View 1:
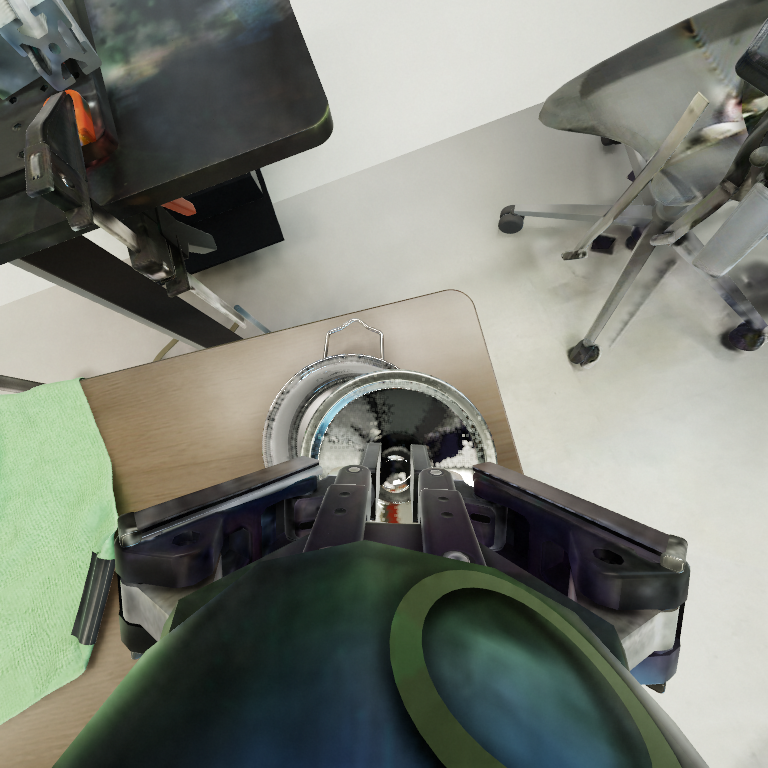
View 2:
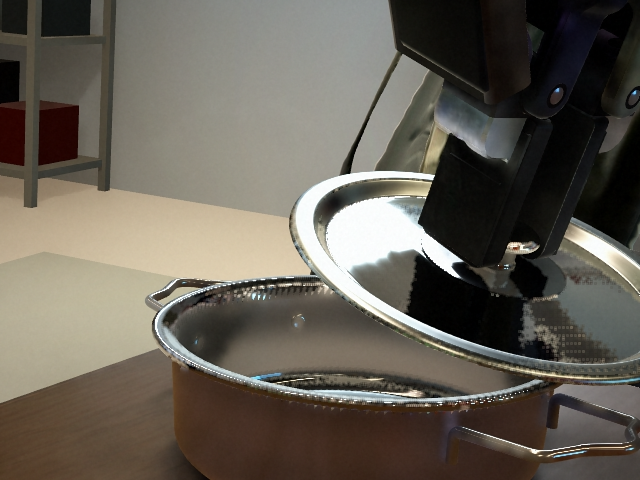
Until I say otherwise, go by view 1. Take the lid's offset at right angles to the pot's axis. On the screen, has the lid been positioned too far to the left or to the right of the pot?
It has been positioned too far to the right.

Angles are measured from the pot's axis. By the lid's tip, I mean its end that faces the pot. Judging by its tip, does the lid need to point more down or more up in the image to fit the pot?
down

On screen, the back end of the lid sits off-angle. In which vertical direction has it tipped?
Down

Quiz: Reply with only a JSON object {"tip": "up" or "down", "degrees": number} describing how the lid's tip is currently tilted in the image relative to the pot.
{"tip": "up", "degrees": 16}

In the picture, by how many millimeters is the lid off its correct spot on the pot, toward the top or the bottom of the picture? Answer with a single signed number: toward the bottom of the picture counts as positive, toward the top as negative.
+13.6 mm

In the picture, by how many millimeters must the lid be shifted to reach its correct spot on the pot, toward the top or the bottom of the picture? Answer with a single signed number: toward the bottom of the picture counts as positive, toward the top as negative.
-13.6 mm

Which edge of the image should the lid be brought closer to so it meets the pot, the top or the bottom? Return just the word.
top
